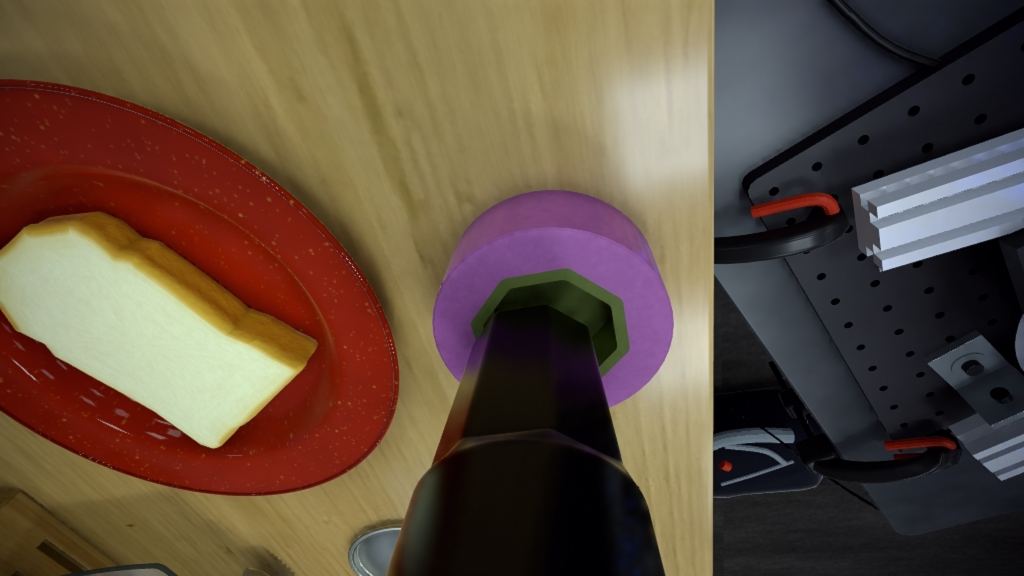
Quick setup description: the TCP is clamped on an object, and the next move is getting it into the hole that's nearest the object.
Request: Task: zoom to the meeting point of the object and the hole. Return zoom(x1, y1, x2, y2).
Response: zoom(290, 146, 720, 576)
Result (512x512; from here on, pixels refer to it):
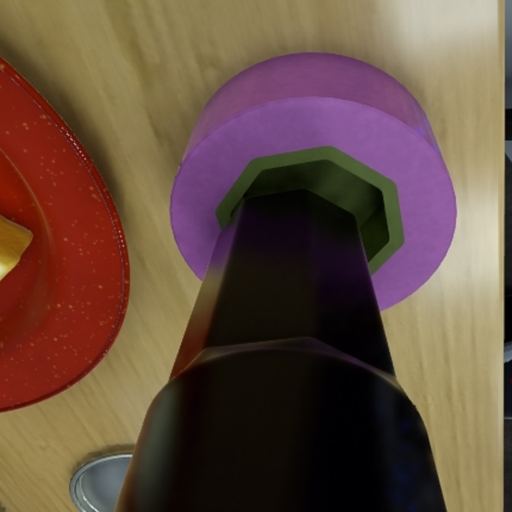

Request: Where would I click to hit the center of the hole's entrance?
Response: (310, 227)

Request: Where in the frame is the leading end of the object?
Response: (291, 246)

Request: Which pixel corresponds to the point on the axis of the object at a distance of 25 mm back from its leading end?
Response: (289, 296)

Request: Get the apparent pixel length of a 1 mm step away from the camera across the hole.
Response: 2.2

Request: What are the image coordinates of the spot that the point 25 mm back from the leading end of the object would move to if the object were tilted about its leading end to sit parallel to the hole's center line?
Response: (288, 296)

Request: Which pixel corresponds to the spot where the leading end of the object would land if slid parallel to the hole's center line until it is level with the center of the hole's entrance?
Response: (291, 241)

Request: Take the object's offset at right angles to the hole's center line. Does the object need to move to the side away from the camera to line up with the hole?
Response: No

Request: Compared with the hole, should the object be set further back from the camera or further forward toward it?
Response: Further forward
